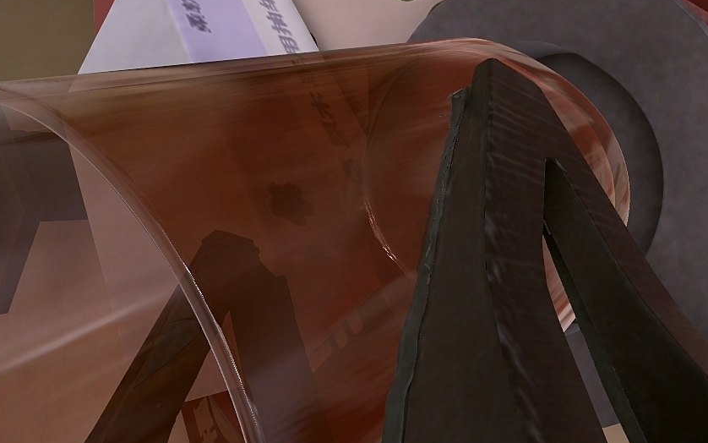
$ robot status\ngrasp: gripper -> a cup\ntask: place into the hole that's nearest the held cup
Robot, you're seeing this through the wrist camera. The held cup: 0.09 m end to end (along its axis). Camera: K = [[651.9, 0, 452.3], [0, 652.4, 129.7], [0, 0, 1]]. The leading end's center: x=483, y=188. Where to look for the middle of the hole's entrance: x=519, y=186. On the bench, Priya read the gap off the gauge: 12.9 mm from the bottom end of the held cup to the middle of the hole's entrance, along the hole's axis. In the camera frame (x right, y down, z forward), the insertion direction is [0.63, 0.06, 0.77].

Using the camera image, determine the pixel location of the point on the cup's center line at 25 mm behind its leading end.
x=415, y=223

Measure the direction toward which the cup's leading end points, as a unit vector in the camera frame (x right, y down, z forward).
[0.54, -0.19, 0.82]

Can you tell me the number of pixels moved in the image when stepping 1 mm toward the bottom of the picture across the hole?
4.4

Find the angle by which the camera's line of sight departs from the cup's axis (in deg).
34

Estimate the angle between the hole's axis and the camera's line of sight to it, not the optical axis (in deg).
34

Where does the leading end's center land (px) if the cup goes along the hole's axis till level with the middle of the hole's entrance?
x=517, y=187

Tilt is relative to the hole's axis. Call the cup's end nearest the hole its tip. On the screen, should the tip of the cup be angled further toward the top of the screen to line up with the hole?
No

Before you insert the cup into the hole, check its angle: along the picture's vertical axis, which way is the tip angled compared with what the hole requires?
Up

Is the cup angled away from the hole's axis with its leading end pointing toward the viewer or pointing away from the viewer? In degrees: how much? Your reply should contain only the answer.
5° away

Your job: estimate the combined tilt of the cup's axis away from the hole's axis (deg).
15

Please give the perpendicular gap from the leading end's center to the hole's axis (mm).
0.8
